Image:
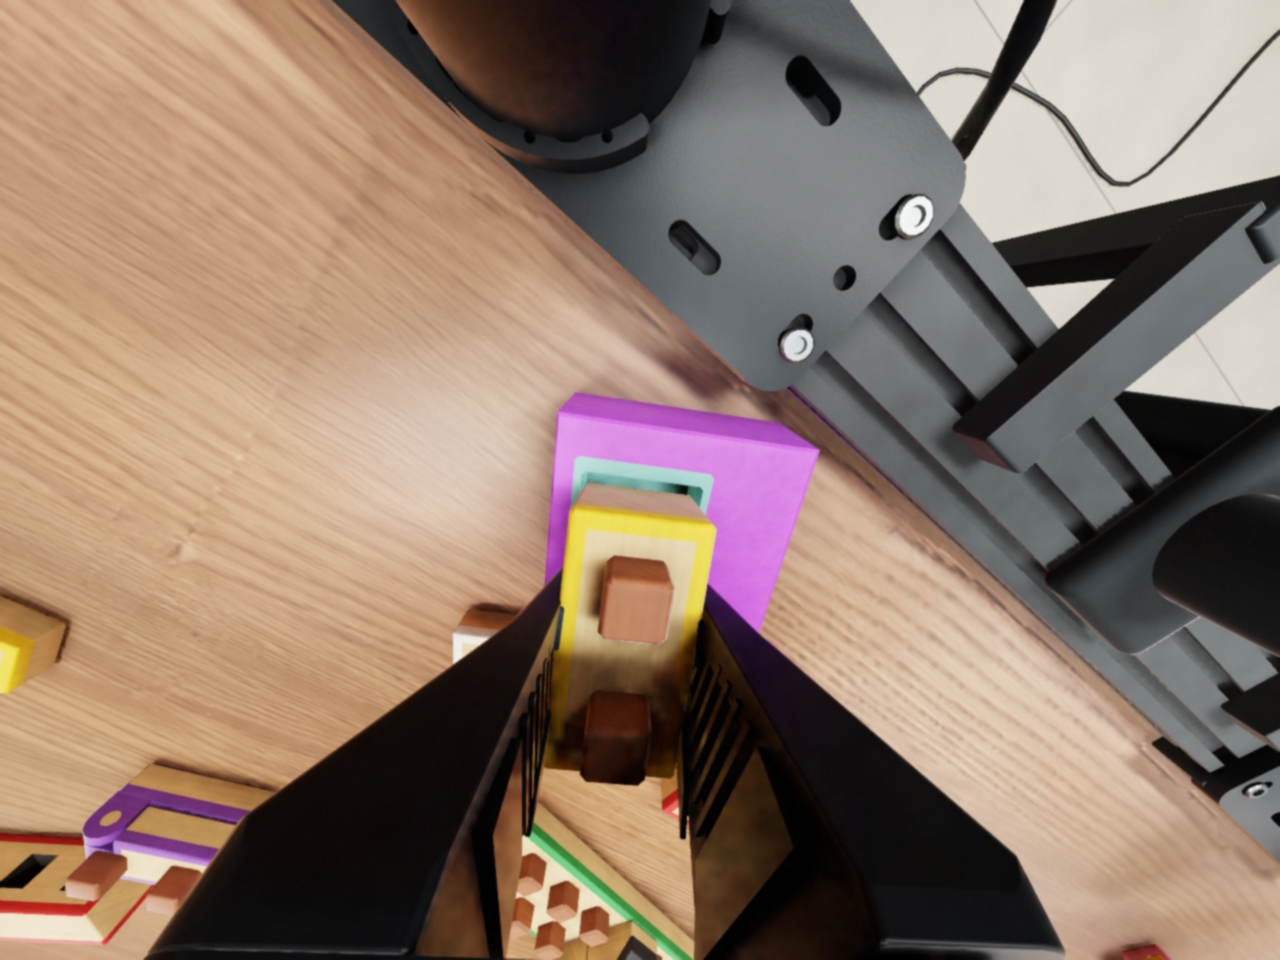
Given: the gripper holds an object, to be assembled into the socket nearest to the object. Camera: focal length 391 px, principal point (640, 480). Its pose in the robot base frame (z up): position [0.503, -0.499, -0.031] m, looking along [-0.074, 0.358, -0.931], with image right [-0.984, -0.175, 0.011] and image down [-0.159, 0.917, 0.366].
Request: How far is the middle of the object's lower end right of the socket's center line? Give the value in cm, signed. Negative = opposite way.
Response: -0.05

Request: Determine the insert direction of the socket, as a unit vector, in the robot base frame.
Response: [0.00, 0.00, -1.00]

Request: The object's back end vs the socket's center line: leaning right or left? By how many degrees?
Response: 1° right

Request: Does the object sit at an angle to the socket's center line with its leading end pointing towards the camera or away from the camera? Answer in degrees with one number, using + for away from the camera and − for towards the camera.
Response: 12

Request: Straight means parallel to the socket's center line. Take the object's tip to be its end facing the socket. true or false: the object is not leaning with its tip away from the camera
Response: false

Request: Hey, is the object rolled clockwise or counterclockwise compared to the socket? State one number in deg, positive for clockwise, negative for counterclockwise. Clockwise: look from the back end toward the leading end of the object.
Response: -1

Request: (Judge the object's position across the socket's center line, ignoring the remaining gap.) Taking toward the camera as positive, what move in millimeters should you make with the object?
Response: -0.7 mm

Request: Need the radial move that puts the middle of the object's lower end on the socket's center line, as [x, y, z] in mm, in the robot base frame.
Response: [-0.6, 0.6, 0.0]

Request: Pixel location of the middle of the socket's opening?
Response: (627, 576)

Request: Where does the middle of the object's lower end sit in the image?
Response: (625, 590)

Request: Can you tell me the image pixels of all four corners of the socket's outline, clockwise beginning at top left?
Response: (581, 470), (704, 487), (664, 661), (563, 651)

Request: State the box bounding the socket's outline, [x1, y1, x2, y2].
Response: [563, 470, 704, 661]

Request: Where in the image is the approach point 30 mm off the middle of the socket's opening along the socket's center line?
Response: (625, 647)

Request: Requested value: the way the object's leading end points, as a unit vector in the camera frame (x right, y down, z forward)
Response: [-0.04, -0.17, 0.98]

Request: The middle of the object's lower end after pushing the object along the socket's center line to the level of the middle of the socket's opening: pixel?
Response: (625, 574)

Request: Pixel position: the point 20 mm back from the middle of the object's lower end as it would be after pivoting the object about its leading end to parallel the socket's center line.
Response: (623, 640)
